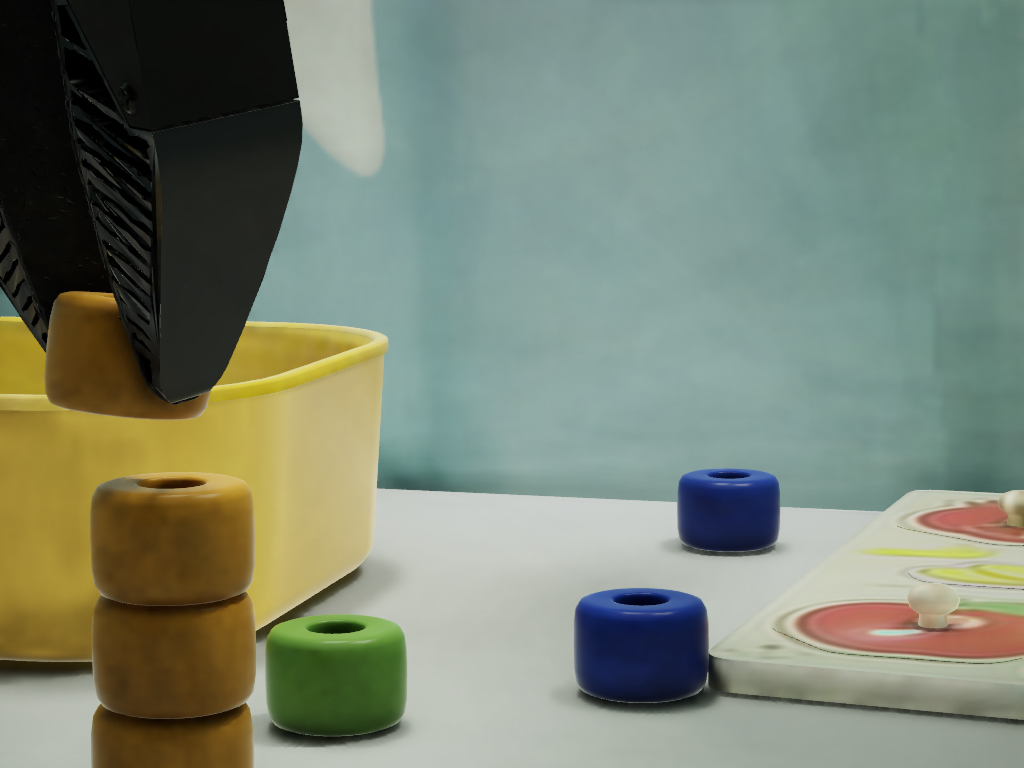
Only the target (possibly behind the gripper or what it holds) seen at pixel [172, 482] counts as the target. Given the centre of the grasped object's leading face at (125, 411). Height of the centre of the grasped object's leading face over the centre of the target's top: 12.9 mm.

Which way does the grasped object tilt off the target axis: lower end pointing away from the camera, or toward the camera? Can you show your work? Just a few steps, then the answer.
If it were straight, the grasped object would be seen about 82° from end-on
It's seen about 85° from end-on
Its upper end leans 85 - 82 = 3° away from the camera, so its lower end points toward the camera
Final answer: toward
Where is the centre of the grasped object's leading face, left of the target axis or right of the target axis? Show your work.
Lower end at (125, 411), target at (172, 482)
Gap along the axis ≈ 12.9 mm
Pushed straight on, it lands at (127, 486)
Its miss has a component of 45.1 px left
Scale that way ≈ 5.92 px/mm
Offset = 45.1 / 5.92 = 7.6 mm
Final answer: left
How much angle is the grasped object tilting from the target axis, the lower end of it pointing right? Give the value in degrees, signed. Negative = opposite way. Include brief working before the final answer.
Lower end at (125, 411)
10 mm back along its center line: (130, 352)
If it were straight, that would be at (123, 352)
The difference has a component of 7.1 px right
At about 5.99 px/mm, that's 7.1 / 5.99 = 1.2 mm
Its upper end leans asin(1.2 / 10) = 7° that way, so its lower end points left
Final answer: -7
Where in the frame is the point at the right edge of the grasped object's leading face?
(203, 418)
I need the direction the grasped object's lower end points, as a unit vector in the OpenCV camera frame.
[-0.11, 0.99, 0.07]
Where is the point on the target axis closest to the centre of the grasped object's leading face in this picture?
(170, 407)
